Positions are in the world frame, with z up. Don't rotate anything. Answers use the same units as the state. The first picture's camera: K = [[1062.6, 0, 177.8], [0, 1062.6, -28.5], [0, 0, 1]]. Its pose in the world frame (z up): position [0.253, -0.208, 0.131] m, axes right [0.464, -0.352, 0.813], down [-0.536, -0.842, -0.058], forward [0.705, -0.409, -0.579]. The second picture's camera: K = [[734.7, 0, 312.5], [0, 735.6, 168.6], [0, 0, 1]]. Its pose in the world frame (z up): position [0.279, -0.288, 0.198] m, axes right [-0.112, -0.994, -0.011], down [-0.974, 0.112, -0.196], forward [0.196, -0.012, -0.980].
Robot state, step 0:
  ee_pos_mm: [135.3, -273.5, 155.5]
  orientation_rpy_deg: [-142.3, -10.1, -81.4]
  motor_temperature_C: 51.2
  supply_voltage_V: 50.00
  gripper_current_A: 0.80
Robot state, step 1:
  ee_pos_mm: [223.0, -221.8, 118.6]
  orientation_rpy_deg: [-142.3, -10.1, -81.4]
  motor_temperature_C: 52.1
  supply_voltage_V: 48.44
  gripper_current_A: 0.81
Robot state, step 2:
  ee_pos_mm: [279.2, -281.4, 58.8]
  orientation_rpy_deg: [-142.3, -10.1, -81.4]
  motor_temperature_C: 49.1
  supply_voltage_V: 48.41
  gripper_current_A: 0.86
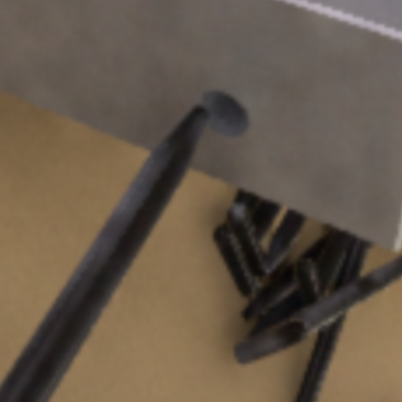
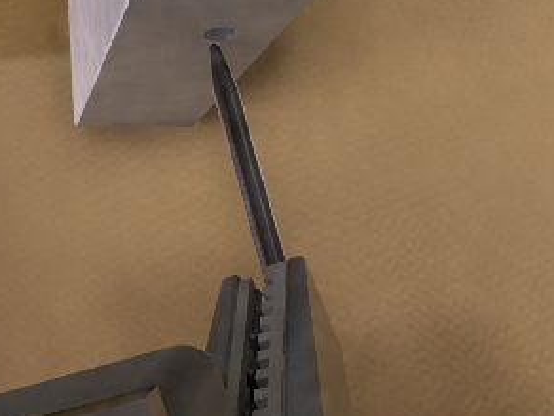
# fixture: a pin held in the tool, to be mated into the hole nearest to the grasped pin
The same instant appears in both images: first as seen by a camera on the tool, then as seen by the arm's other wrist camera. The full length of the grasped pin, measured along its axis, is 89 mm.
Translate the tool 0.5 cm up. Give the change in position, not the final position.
[0.0, 0.0, 5.0]

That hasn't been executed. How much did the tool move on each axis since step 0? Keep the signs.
[143.9, -7.9, -96.7]

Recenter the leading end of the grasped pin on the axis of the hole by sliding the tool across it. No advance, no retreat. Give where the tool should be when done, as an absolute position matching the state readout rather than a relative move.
[279.2, -283.2, 60.2]
